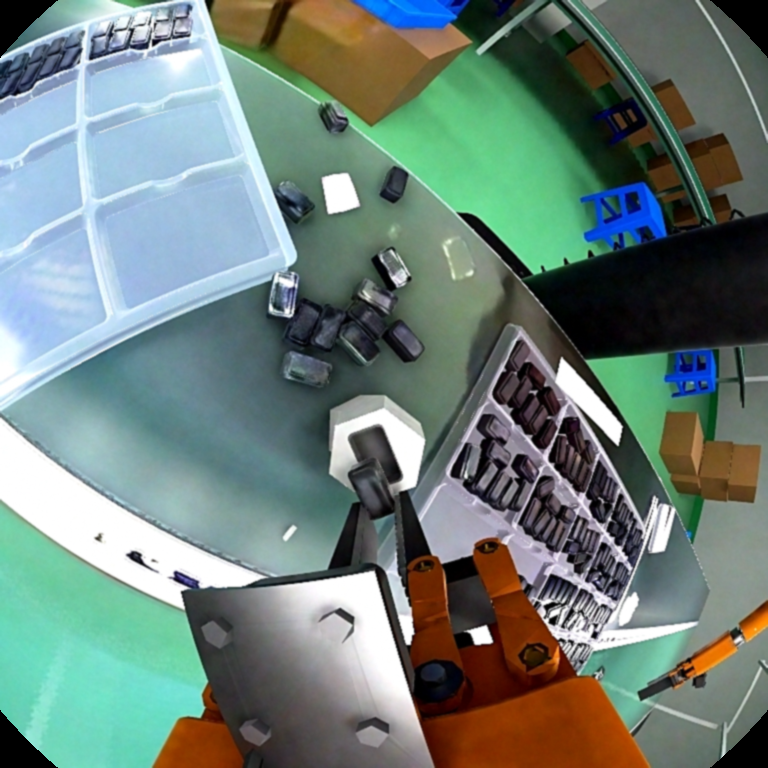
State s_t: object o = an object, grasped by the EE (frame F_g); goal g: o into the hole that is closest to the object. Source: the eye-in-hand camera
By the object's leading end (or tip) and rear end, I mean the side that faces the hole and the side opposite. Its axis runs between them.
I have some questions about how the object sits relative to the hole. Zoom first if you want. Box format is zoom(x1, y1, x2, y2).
zoom(240, 370, 450, 580)
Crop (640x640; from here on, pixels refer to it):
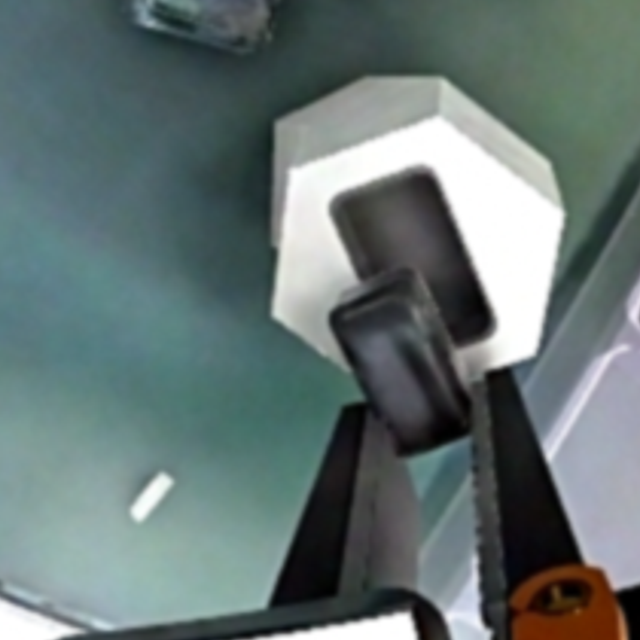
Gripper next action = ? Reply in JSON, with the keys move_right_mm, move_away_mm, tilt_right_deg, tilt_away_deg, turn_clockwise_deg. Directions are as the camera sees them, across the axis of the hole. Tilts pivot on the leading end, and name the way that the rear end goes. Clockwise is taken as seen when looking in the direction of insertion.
{"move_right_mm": -0.2, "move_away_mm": -13.4, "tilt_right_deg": 1, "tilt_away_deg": 9, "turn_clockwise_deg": 3}
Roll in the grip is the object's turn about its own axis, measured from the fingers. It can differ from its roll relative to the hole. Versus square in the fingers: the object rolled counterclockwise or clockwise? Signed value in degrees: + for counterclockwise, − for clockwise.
+9
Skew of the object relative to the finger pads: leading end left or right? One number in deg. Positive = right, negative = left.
0
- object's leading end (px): [407, 351]
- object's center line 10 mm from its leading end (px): [404, 370]
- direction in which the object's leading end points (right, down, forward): [0.02, -0.02, 1.00]
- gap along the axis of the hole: 2.9 mm
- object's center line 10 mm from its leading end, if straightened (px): [404, 380]
